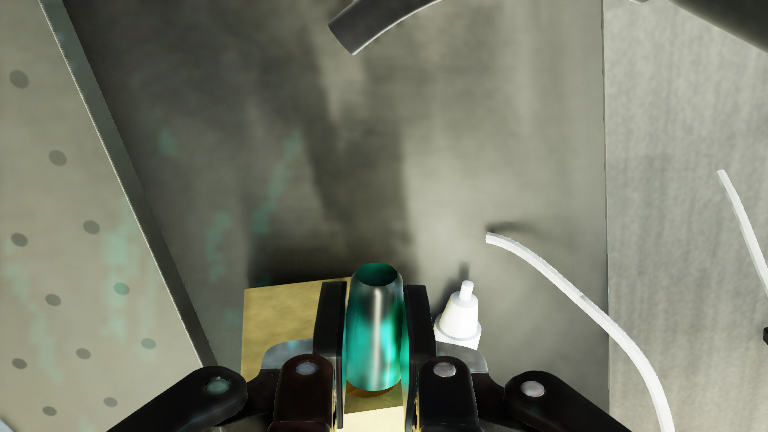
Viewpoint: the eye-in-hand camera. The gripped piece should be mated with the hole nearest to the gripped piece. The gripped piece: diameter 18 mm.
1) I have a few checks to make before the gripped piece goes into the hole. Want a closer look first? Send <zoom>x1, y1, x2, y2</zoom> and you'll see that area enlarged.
<zoom>300, 240, 480, 420</zoom>
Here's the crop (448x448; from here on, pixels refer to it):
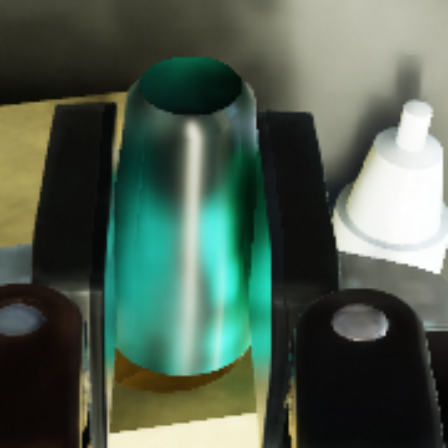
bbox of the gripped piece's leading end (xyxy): [107, 268, 257, 375]
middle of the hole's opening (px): (168, 332)
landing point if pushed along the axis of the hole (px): (183, 331)
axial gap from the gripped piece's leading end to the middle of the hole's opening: 1.9 mm
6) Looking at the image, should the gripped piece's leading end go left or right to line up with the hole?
left
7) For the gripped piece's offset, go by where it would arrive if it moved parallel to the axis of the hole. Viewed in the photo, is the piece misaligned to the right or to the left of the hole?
Right
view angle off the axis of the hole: 46 deg
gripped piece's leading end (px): (182, 319)
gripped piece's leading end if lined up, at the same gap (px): (167, 320)
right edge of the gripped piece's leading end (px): (257, 317)
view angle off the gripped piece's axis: 46 deg
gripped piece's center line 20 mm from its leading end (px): (183, 187)
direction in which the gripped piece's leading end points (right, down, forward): [-0.01, 0.86, 0.51]
